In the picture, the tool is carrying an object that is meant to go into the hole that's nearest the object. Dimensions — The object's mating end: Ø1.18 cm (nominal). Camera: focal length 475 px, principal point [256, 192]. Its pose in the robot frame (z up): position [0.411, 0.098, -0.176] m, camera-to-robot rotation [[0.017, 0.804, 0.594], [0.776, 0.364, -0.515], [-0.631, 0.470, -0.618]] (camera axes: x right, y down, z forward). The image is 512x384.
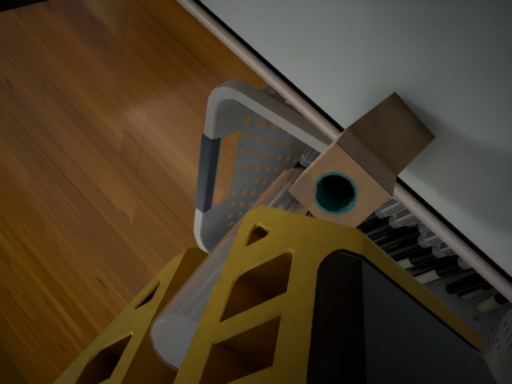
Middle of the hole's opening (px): [334, 193]
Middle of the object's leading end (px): [298, 185]
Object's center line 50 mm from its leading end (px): [234, 270]
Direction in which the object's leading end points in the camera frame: [0.32, -0.33, 0.89]
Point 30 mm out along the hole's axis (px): [314, 232]
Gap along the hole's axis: 1.80 cm
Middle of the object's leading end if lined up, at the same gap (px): [323, 214]
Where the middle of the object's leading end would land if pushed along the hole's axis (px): [312, 167]
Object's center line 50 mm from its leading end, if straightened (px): [233, 270]

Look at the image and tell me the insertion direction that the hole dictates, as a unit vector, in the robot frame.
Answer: [0.27, -0.33, -0.91]

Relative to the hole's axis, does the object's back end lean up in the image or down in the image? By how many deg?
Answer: 0°

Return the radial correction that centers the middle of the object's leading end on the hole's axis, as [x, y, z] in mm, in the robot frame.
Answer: [7.0, 8.4, -1.0]

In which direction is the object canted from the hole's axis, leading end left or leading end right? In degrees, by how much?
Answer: 0°

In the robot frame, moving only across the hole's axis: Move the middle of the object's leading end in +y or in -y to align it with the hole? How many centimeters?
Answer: +y, 0.84 cm

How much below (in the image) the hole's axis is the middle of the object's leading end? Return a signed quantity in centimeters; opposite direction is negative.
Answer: -0.78

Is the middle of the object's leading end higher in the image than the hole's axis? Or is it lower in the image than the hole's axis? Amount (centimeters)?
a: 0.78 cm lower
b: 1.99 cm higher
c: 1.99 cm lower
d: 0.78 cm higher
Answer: d

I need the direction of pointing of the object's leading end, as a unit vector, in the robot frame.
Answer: [0.27, -0.33, -0.90]

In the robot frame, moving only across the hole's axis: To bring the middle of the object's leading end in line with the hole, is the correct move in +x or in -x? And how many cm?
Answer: +x, 0.70 cm
